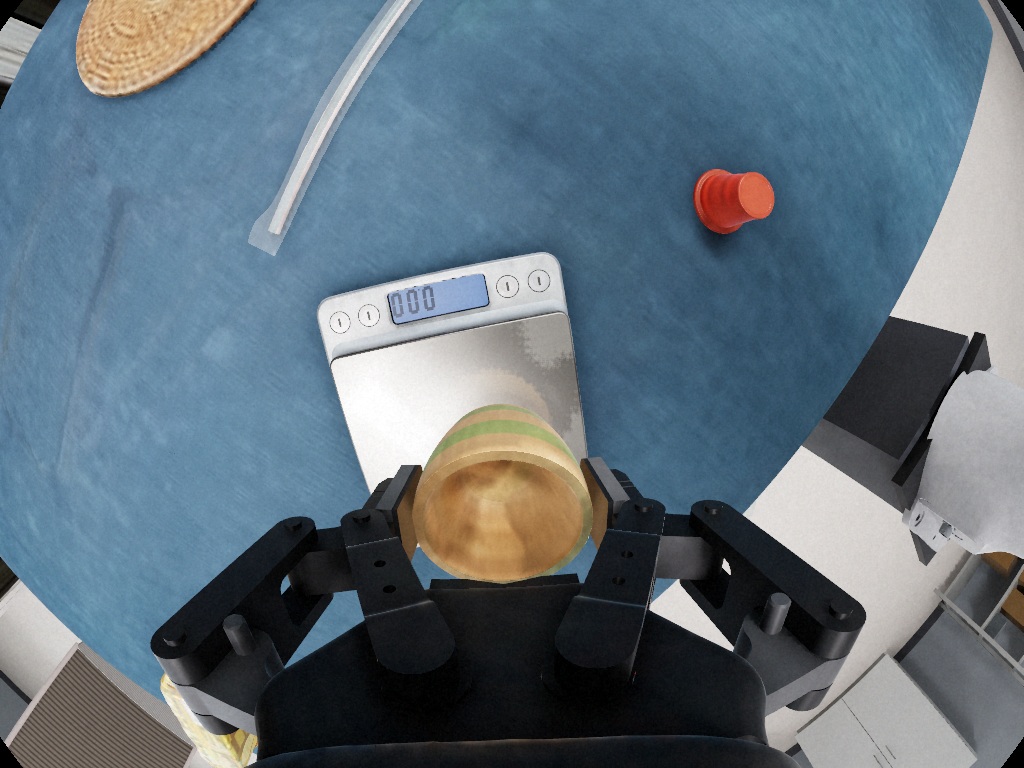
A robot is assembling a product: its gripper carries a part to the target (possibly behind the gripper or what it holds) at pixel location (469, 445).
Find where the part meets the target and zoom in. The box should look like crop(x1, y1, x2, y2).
crop(190, 50, 810, 670)
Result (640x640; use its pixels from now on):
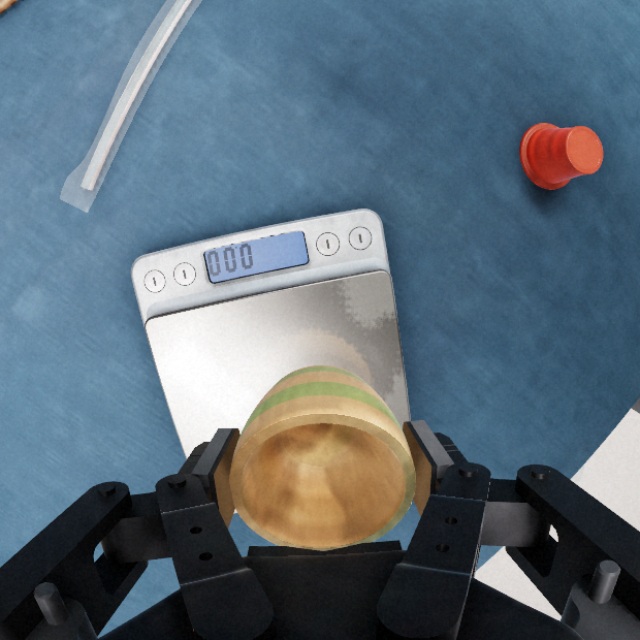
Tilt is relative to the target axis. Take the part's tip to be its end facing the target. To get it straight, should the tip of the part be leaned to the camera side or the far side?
Lean it 5° to the far side.
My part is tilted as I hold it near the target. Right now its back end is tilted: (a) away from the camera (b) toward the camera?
a
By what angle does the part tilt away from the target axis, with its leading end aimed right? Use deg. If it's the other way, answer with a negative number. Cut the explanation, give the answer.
4
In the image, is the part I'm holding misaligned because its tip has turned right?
Yes
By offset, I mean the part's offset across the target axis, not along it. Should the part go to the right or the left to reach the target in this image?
The left
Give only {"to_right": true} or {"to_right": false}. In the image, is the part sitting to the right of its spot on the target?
{"to_right": true}
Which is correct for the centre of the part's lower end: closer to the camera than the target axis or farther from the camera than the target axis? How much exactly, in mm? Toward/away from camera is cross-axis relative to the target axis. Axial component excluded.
Farther, 2.9 mm
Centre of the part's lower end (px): [321, 418]
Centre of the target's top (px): [288, 408]
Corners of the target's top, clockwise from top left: [140, 318], [391, 267], [418, 479], [208, 518]
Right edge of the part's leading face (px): [380, 414]
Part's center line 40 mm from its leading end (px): [323, 482]
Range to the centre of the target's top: 18.1 cm
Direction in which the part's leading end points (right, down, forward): [-0.04, -0.37, 0.93]
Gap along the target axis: 6.3 mm
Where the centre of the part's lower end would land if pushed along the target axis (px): [319, 411]
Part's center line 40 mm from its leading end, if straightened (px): [330, 472]
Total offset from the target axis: 12.9 mm
